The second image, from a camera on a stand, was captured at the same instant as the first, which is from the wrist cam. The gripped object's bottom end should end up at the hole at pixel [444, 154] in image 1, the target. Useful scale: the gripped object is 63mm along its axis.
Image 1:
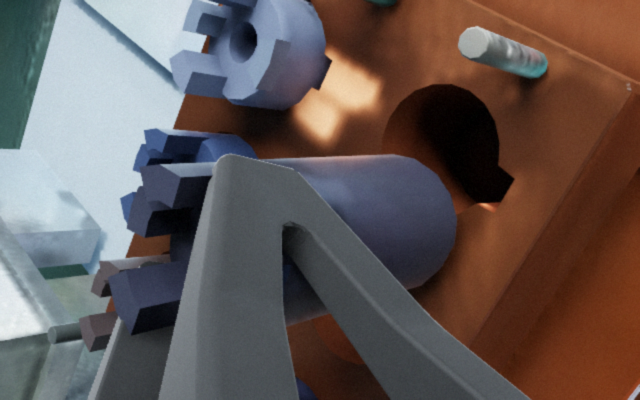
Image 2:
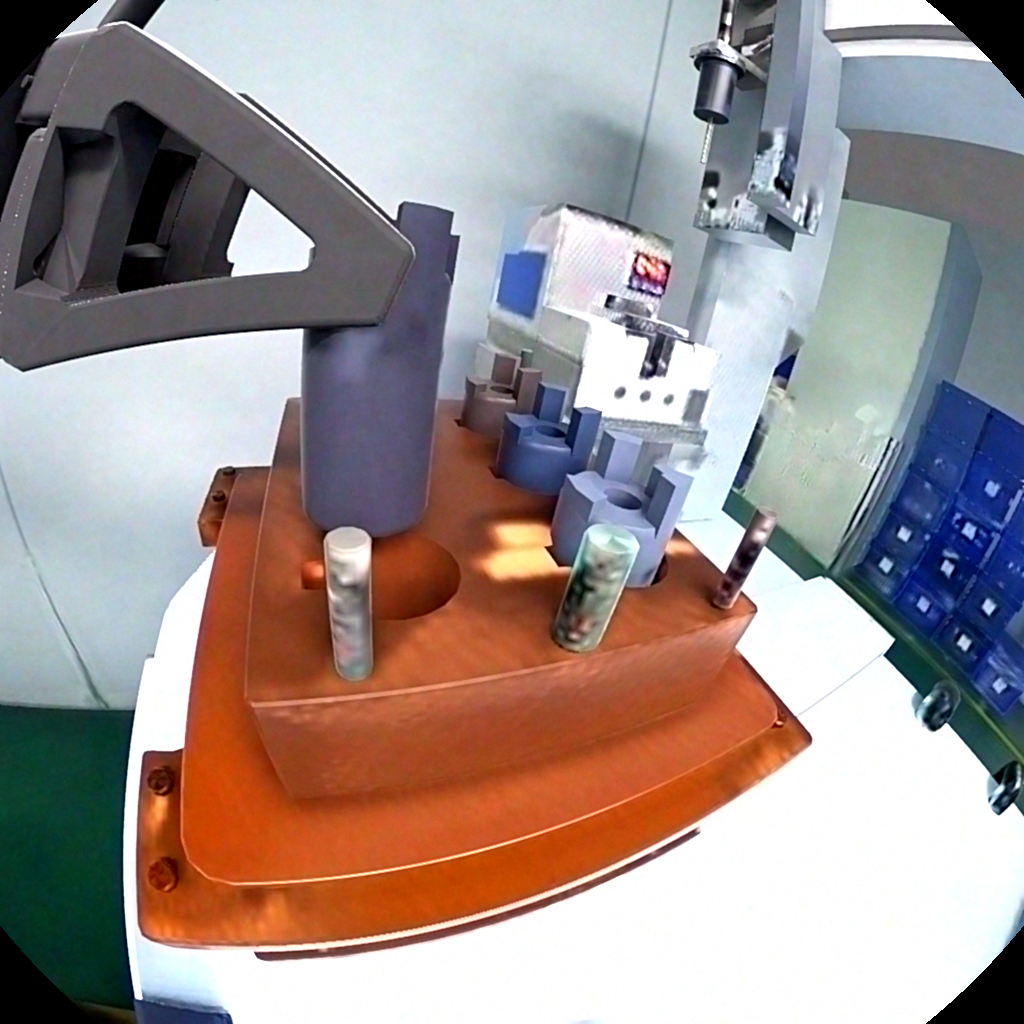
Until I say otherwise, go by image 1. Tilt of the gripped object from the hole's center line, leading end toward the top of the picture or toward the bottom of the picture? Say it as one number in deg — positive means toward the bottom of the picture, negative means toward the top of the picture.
-3
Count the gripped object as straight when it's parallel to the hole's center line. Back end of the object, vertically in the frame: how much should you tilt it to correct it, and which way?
3°, up
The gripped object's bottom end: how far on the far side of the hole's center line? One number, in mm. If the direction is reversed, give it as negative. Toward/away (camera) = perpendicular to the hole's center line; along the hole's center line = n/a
+7.4
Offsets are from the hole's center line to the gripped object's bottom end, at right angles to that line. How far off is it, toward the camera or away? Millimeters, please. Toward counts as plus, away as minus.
-7.4 mm
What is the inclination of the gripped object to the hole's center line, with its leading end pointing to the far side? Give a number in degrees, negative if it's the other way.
-2
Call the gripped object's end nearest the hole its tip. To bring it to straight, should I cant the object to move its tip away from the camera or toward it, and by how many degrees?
Tip away from the camera, 2°
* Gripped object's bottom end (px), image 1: (401, 222)
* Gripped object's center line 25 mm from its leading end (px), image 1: (325, 235)
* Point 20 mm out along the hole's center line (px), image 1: (393, 150)
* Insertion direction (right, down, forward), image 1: [0.64, -0.02, 0.77]
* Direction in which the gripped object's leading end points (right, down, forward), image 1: [0.67, -0.07, 0.74]
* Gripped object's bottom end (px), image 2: (364, 505)
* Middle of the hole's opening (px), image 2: (381, 571)
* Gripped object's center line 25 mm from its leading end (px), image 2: (368, 397)
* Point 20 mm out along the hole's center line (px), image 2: (383, 485)
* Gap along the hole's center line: 5.9 mm
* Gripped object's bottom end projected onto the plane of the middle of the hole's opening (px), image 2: (364, 527)
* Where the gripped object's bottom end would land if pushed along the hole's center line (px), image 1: (415, 221)
